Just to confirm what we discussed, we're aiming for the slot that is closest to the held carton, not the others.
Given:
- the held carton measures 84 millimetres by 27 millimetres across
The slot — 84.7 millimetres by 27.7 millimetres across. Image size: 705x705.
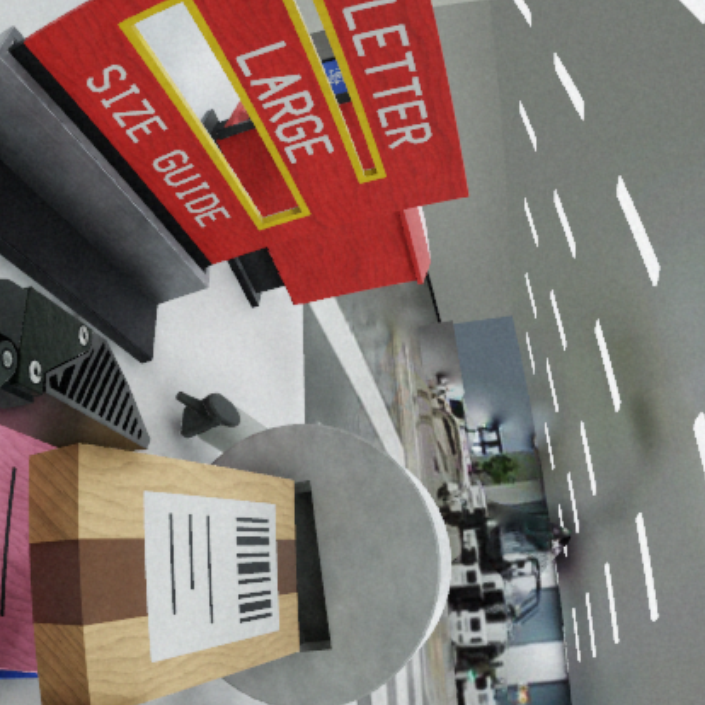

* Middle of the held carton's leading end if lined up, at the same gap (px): [291, 568]

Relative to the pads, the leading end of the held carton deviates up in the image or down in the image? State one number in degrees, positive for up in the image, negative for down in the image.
2
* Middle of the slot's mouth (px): [294, 568]
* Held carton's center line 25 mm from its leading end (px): [244, 568]
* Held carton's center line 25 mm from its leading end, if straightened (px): [252, 568]
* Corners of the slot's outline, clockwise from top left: [259, 489], [310, 479], [331, 649], [280, 653]

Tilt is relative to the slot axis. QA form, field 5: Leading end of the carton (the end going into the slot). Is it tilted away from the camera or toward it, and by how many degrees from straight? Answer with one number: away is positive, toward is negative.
-9°

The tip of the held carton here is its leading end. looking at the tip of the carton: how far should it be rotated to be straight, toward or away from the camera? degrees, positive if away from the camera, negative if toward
+9°
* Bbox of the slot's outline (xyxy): [259, 479, 331, 653]

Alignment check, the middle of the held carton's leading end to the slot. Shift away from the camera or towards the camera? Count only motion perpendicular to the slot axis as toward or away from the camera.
Towards

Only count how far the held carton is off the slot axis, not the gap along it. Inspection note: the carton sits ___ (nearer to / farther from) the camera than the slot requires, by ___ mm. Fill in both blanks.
Farther from, 10 mm

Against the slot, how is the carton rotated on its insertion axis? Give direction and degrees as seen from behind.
Clockwise 6°

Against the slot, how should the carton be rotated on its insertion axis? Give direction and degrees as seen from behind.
Anticlockwise 6°
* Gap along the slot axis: 5 mm
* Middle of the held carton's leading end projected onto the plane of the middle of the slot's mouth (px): [276, 566]
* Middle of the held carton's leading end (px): [272, 566]
